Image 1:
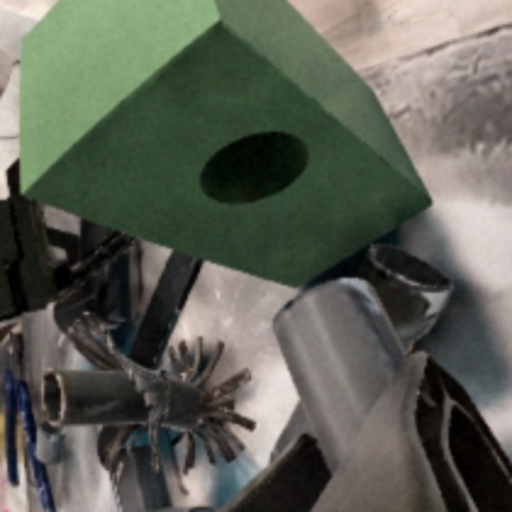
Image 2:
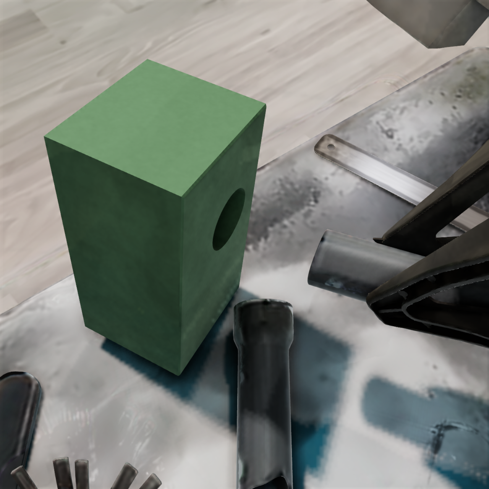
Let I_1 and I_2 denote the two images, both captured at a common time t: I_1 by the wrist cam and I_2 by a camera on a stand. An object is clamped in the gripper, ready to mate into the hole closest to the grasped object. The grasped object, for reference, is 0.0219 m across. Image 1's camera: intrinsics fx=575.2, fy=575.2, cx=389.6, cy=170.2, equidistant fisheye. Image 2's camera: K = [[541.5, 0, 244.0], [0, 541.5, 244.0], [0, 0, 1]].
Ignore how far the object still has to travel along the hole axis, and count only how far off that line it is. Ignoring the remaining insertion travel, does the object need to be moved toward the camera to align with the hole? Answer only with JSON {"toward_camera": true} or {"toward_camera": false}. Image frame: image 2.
{"toward_camera": true}
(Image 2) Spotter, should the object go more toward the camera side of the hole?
Yes
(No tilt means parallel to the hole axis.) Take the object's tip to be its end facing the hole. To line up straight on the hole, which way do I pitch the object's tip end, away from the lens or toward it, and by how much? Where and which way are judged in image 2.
Toward the lens, 2°
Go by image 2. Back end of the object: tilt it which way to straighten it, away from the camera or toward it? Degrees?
Away from the camera, 2°
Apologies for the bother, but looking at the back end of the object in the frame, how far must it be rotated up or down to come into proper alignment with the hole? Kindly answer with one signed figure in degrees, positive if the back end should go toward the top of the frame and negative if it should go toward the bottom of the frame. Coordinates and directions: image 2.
-7°
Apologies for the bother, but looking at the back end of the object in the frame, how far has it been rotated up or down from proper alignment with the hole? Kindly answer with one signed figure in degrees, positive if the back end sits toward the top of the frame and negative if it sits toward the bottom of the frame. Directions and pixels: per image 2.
+7°
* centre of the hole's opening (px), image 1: (255, 170)
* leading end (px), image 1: (322, 306)
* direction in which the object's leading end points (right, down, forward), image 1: [-0.41, -0.70, 0.58]
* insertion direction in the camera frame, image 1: [-0.40, -0.78, 0.48]
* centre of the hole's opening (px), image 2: (229, 219)
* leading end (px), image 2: (316, 256)
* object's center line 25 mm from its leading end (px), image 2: (382, 276)
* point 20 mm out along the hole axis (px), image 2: (275, 240)
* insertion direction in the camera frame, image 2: [-0.89, -0.40, 0.24]
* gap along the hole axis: 36.1 mm
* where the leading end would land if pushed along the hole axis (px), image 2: (231, 219)
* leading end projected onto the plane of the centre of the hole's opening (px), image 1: (268, 167)
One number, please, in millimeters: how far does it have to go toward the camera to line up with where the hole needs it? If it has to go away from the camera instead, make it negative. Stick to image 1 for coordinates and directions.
+0.7 mm
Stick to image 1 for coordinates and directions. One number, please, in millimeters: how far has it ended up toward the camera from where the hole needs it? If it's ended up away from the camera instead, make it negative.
-0.7 mm
